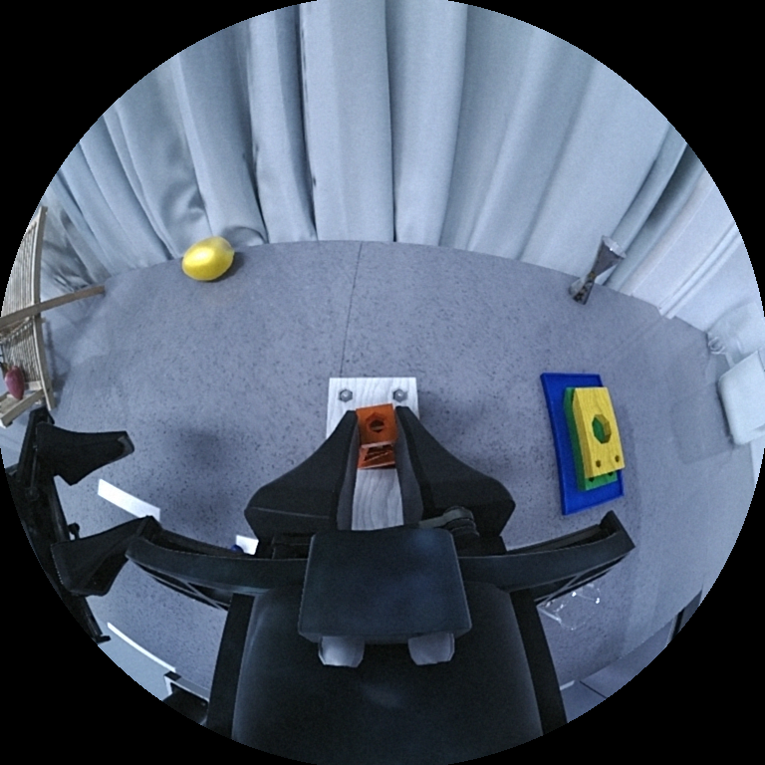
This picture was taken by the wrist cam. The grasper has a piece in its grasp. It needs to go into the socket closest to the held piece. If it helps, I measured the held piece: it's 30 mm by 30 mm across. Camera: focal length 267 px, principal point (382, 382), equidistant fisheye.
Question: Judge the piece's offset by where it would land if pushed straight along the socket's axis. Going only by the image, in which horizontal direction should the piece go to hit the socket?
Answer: Leftward

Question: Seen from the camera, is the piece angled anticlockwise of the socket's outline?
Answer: Yes

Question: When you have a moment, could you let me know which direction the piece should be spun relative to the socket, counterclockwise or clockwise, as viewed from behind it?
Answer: Clockwise

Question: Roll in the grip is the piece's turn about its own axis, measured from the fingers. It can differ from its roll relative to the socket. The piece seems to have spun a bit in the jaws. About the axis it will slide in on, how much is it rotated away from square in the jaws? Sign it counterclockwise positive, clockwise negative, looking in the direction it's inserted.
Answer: 9°
